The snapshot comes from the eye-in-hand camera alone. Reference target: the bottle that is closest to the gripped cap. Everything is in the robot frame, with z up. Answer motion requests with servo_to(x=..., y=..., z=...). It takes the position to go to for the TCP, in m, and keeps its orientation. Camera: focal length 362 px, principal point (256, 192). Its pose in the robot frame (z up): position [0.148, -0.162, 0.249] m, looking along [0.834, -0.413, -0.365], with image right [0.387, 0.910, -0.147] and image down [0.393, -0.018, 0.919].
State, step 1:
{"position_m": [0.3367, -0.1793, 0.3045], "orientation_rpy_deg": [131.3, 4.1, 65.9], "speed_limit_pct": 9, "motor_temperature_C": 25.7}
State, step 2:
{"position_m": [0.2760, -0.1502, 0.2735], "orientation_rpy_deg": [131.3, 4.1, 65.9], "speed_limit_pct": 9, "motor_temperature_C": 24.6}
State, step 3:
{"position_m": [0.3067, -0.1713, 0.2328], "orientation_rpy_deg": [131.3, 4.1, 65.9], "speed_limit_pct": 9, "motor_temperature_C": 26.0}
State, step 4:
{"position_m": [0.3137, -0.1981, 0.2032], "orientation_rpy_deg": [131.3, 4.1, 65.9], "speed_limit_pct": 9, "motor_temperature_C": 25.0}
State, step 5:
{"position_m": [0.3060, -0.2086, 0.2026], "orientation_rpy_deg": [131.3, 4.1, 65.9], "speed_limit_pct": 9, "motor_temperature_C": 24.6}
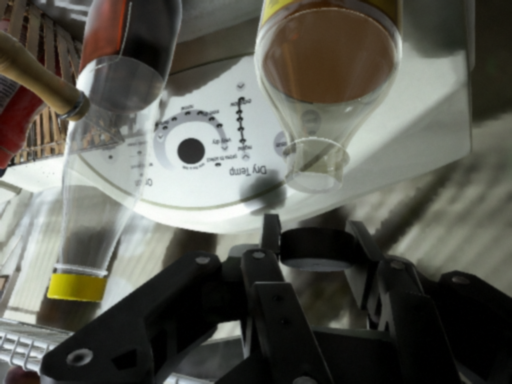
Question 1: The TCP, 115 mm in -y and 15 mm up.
servo_to(x=0.3060, y=-0.3236, z=0.2176)
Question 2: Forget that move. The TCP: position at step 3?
[0.3067, -0.1713, 0.2328]
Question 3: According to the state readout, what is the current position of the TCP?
[0.3060, -0.2086, 0.2026]
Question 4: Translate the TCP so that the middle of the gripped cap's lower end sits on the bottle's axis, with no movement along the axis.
servo_to(x=0.3005, y=-0.2110, z=0.2026)
